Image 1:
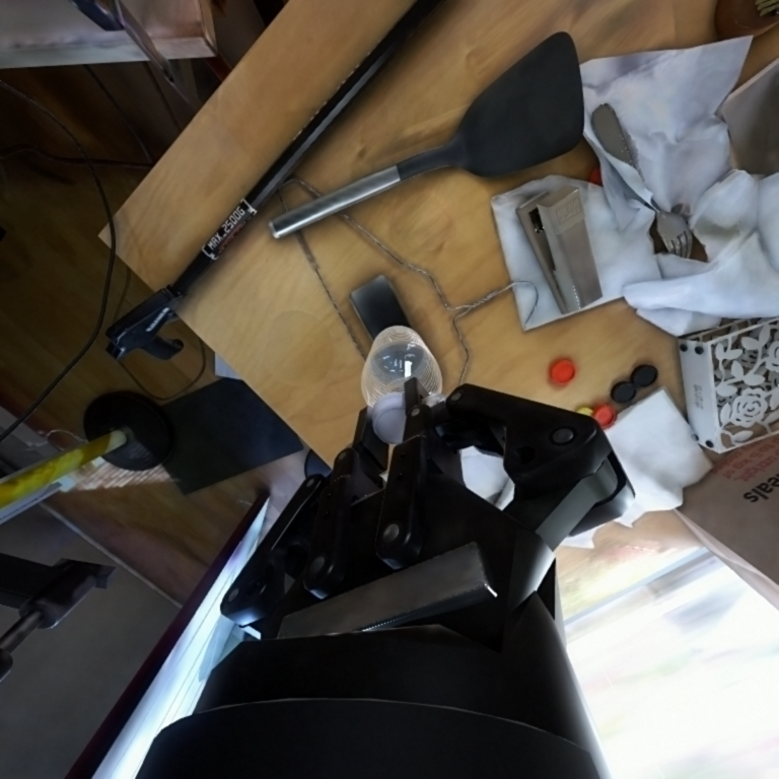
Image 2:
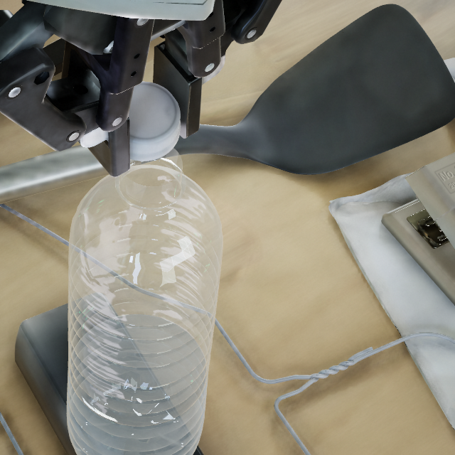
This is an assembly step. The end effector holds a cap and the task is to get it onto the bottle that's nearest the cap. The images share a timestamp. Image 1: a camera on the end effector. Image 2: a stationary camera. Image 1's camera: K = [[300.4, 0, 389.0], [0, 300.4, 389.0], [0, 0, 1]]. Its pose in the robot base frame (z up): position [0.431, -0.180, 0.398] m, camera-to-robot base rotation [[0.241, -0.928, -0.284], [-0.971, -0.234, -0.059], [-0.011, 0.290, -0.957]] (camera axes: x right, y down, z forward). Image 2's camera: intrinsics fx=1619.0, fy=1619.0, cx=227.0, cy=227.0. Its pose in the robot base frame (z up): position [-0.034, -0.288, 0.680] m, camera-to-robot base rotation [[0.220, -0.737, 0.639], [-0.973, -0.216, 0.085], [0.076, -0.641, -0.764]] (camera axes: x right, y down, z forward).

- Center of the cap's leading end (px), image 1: x=397, y=413
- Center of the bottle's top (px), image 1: x=403, y=398
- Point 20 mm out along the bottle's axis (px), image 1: x=404, y=409
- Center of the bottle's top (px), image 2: x=150, y=180
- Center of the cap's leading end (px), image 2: x=142, y=128
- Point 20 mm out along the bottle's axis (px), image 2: x=152, y=144
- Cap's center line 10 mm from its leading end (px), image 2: x=143, y=114
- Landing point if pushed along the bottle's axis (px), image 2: x=139, y=178
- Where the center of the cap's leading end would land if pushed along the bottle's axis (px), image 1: x=396, y=397
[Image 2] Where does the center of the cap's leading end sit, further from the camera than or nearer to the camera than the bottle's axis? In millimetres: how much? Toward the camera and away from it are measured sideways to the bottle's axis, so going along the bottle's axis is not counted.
Further, 0.4 mm
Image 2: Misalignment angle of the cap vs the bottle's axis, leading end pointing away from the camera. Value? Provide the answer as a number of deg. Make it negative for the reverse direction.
13.4
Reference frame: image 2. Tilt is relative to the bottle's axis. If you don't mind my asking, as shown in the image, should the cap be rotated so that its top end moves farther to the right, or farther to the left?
Its top end should move 1.8° farther to the left.
